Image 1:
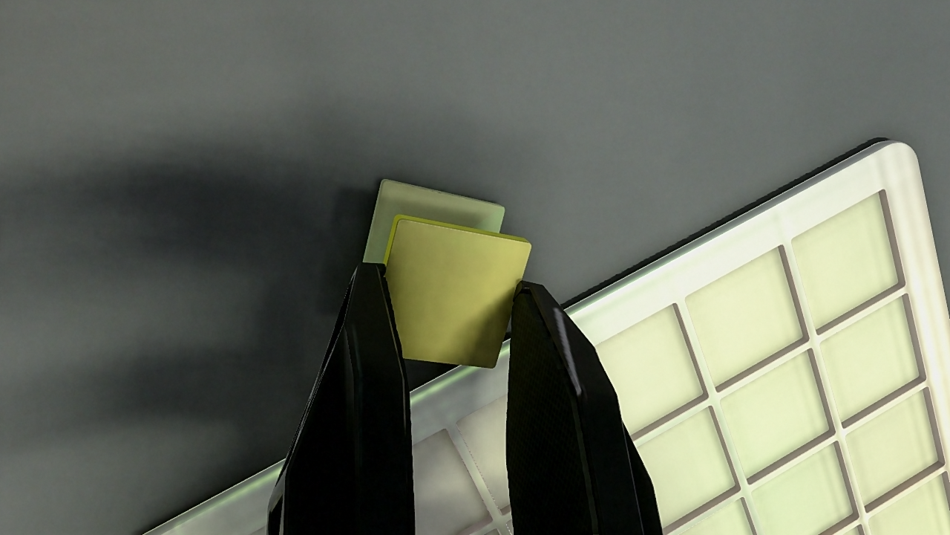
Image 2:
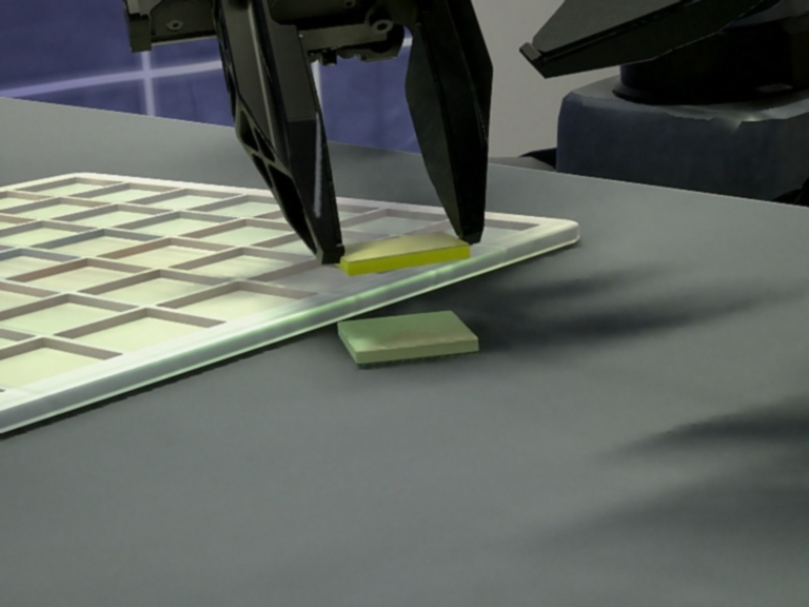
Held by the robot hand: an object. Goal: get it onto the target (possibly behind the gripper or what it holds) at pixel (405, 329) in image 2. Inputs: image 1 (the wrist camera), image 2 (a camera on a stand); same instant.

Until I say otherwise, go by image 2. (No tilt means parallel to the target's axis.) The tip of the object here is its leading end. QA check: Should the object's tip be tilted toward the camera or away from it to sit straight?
The tip should be tilted 4° away from the camera.
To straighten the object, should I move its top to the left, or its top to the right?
Top to the right
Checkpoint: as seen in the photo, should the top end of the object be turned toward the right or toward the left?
right
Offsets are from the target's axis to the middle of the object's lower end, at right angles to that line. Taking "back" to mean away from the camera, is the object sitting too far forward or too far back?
too far back
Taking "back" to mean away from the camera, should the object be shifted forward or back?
forward
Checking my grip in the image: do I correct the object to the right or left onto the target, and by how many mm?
Right, 0.7 mm
